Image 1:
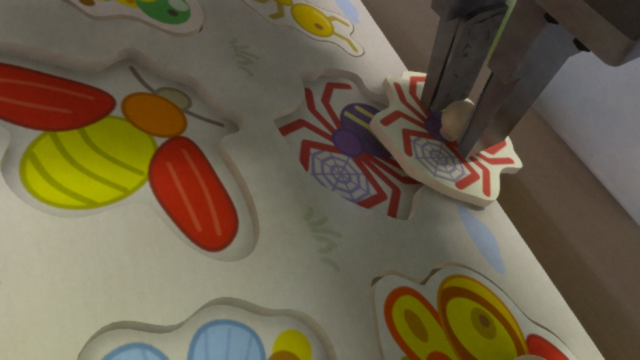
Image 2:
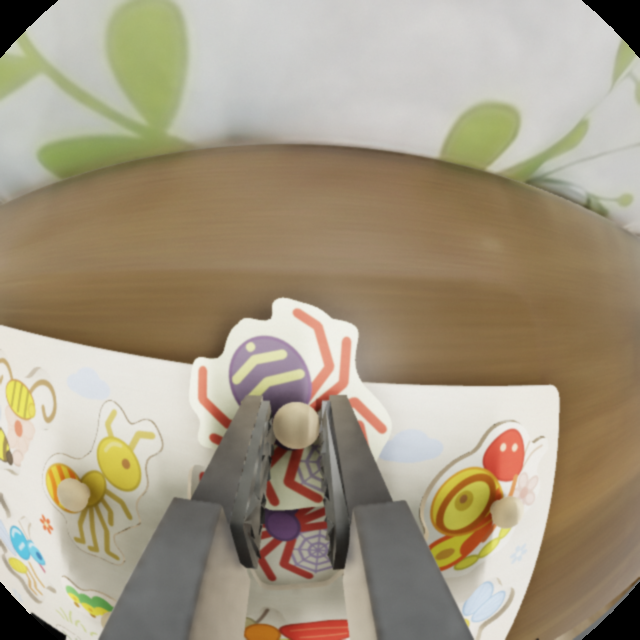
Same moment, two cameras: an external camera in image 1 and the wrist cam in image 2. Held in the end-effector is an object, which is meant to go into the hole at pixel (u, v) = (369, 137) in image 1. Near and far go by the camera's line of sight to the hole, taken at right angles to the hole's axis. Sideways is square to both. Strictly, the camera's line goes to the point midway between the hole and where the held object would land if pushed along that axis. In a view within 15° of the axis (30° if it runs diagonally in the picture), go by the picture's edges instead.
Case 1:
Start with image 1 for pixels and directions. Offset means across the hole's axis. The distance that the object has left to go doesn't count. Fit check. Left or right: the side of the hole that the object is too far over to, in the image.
Right
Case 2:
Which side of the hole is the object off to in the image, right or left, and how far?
Right, 19 mm
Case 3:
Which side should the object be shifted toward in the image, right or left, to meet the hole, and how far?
Left, 19 mm
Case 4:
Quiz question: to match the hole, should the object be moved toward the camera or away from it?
Toward it
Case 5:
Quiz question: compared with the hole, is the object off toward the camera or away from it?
Away from it
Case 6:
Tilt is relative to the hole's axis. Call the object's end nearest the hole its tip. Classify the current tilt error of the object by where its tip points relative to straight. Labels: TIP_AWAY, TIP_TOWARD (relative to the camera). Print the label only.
TIP_AWAY
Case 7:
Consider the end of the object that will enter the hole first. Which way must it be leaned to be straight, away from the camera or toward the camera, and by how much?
Toward the camera, 2°
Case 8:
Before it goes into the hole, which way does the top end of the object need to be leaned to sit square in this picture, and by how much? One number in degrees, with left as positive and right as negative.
-3°
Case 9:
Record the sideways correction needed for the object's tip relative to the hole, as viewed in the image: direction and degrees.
Left, 3°
